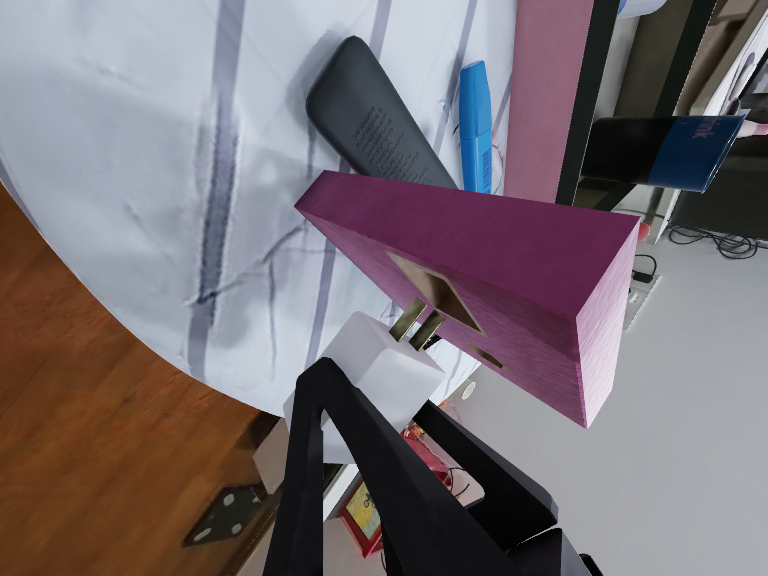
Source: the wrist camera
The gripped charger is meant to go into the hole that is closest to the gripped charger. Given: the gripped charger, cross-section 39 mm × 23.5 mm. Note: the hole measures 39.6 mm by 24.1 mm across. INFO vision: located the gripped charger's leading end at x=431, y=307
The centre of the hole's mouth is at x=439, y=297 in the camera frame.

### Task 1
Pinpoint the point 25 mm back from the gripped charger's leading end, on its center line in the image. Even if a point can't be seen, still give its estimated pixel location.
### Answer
x=390, y=359

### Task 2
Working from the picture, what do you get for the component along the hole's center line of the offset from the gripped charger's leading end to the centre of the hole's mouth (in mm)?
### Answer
4.5

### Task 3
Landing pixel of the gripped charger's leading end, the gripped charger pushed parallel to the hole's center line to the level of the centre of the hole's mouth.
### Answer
x=438, y=298

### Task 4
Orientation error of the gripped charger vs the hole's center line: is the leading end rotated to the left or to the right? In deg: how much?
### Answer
2° right

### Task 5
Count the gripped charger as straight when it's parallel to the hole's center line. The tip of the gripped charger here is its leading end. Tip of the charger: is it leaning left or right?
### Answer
Right.

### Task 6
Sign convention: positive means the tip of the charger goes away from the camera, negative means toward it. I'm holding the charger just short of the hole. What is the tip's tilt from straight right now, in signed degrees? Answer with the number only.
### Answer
-12

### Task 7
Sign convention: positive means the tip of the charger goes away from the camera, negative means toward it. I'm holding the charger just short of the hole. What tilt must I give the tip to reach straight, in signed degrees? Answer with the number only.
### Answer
12

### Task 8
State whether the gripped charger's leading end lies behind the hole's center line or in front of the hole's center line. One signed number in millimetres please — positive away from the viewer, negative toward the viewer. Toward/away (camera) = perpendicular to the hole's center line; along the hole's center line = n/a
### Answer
2.5

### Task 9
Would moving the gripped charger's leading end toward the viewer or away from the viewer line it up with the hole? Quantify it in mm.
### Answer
2.5 mm toward

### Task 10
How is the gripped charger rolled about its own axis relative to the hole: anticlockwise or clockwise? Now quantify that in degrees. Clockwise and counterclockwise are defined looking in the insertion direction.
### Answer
5° anticlockwise

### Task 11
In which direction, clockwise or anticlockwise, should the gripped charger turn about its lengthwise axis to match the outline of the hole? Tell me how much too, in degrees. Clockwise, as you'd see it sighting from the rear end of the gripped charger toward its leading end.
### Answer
5° clockwise

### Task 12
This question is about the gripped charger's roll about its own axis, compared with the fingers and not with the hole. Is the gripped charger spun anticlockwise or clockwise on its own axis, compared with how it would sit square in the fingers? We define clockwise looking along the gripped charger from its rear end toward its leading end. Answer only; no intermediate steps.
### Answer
Anticlockwise
